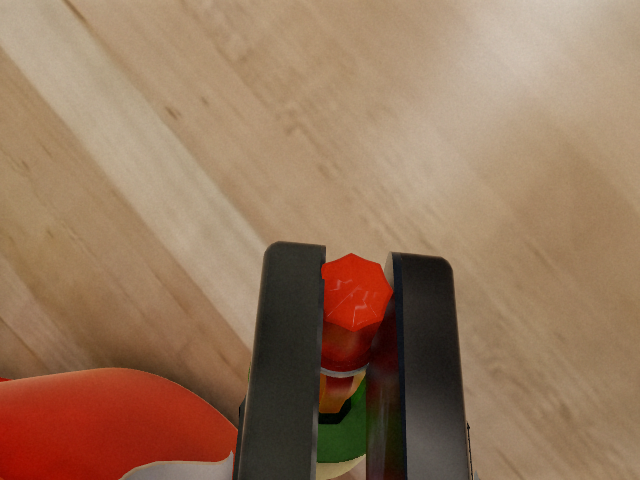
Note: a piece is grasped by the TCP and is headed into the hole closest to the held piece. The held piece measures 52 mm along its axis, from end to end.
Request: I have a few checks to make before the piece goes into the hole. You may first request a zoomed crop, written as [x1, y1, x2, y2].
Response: [220, 230, 420, 430]
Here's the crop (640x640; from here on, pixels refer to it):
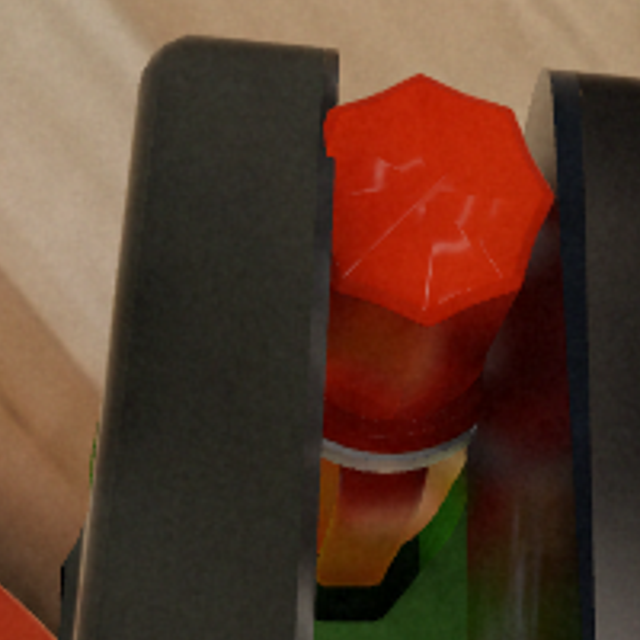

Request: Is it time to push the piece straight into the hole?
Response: Yes. It's lined up and straight, so push it straight in.
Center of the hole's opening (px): (345, 480)
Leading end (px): (347, 466)
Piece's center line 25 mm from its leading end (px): (375, 374)
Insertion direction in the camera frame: [-0.05, 0.35, 0.93]
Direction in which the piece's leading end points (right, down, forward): [-0.04, 0.33, 0.94]

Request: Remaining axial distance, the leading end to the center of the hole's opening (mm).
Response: Can't tell exactly from nearly end-on: about 0 to 10 mm. A side view would settle it.
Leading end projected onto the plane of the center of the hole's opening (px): (343, 476)
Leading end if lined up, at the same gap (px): (348, 469)
